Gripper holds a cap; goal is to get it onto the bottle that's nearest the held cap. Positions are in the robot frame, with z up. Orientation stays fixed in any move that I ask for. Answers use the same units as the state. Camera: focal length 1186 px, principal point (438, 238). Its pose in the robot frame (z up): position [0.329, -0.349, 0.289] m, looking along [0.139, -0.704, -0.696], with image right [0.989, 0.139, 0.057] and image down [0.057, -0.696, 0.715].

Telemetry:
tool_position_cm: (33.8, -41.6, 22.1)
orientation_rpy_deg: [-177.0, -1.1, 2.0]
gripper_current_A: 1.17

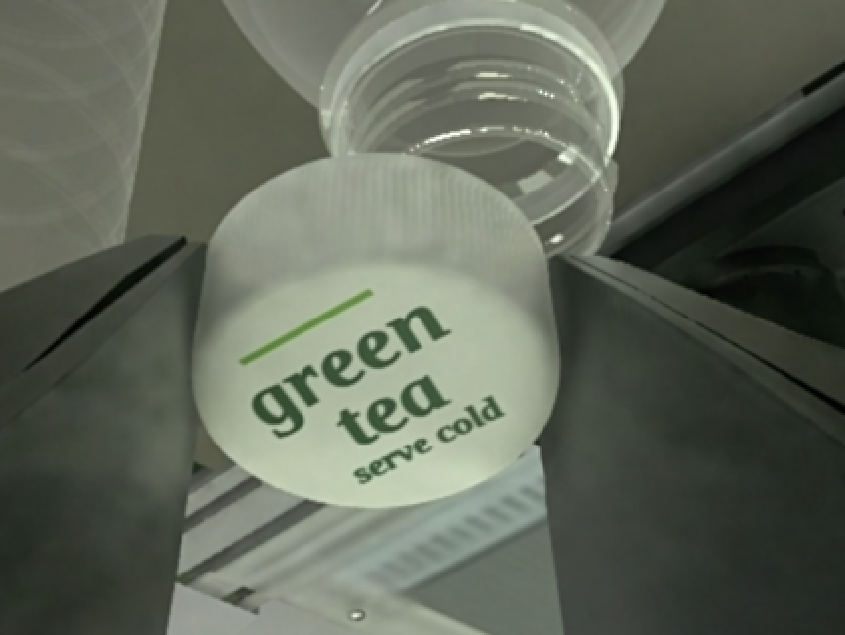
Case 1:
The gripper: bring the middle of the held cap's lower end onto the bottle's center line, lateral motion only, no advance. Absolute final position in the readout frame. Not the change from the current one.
(34.9, -41.7, 22.1)
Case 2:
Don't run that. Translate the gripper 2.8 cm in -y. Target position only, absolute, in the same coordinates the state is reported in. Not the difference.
(33.8, -44.4, 22.1)
